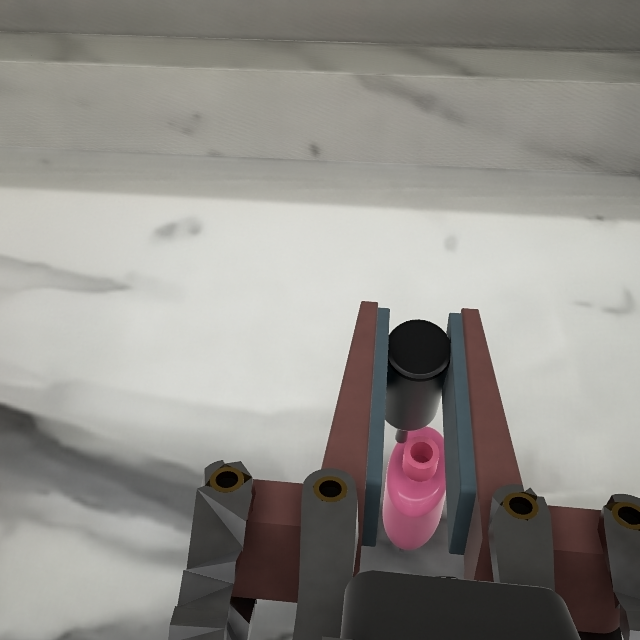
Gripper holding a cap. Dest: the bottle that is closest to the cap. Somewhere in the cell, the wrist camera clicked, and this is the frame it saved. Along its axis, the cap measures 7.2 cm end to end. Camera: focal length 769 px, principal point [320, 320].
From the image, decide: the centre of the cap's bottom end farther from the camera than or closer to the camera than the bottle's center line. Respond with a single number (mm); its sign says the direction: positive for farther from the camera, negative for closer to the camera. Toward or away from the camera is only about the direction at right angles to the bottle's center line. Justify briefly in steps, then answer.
Leading end at [401, 437], bottle at [421, 452]
Gap along the axis ≈ 1.0 mm
Pushed straight in, it lands at [401, 438]
Its miss has a component of 10.2 px farther from the camera
Scale that way ≈ 2.89 px/mm
Offset = 10.2 / 2.89 = 3.5 mm
=> 3.5
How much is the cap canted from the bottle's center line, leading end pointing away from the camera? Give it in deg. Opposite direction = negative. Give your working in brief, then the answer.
If it were straight, the cap would be seen about 25° from end-on
It's seen about 17° from end-on
Its top leans 25 - 17 = 8° closer to the camera, so its leading end points farther from the camera
=> 8
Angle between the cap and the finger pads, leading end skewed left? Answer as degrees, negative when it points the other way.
0
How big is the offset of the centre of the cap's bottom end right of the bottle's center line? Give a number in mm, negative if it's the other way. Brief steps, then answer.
Leading end at [401, 437], bottle at [421, 452]
Gap along the axis ≈ 1.0 mm
Pushed straight in, it lands at [401, 438]
Its miss has a component of 22.1 px left
Scale that way ≈ 3.17 px/mm
Offset = 22.1 / 3.17 = 7.0 mm
=> -7.0
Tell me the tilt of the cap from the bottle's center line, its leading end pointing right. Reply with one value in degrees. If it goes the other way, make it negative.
-2
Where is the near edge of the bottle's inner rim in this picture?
[420, 462]
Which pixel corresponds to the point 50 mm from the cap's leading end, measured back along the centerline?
[412, 381]
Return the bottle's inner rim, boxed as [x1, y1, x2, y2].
[410, 441, 432, 462]
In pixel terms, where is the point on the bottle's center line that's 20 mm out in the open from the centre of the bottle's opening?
[426, 425]
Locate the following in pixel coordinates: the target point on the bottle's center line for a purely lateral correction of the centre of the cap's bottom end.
[421, 451]
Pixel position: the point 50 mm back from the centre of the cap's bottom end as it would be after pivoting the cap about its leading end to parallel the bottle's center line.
[409, 358]
